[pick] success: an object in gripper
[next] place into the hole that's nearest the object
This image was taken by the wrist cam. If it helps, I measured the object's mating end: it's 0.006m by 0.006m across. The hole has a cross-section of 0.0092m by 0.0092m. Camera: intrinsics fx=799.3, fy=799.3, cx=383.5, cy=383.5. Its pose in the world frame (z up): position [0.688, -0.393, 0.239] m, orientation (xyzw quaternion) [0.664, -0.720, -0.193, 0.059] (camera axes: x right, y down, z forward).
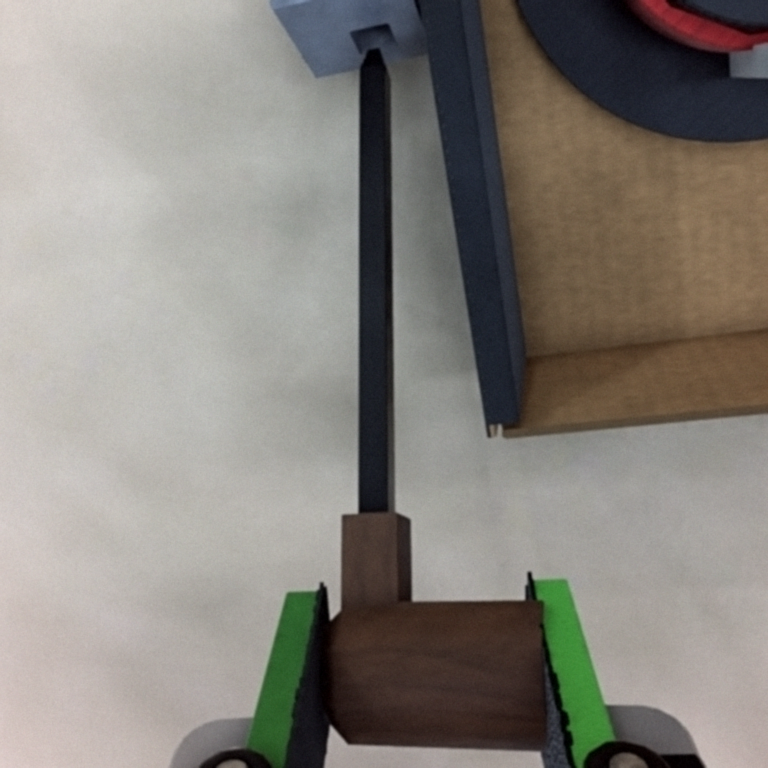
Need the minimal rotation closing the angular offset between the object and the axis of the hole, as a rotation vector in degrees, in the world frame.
[2, -6, 2]
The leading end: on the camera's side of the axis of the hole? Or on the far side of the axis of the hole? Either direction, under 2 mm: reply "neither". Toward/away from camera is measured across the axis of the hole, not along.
far side
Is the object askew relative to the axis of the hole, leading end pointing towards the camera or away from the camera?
away
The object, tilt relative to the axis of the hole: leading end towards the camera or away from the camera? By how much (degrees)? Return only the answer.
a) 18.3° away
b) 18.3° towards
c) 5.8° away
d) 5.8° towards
c
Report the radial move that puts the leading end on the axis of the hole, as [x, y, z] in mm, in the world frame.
[1.2, -0.4, 2.0]
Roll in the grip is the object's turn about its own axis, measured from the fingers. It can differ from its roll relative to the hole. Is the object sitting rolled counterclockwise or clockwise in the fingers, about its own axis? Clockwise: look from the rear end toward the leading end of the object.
counterclockwise
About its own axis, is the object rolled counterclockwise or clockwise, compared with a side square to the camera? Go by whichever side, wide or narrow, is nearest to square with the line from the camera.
counterclockwise
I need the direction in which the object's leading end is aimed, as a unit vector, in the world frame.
[0.80, 0.02, -0.60]
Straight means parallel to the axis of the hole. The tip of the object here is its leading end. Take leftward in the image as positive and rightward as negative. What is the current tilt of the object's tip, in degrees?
-3.6°
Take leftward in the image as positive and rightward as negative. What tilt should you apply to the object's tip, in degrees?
3.6°
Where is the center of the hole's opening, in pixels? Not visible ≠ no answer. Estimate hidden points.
[373, 39]
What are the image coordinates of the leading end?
[374, 52]
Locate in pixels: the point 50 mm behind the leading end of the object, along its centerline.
[375, 250]
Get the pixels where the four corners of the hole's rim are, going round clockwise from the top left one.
[348, 31], [388, 22], [398, 46], [359, 54]
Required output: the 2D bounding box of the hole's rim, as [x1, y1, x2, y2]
[348, 22, 398, 54]
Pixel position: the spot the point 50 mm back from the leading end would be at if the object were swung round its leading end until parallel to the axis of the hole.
[391, 259]
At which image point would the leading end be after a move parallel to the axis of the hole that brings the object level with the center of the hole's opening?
[374, 45]
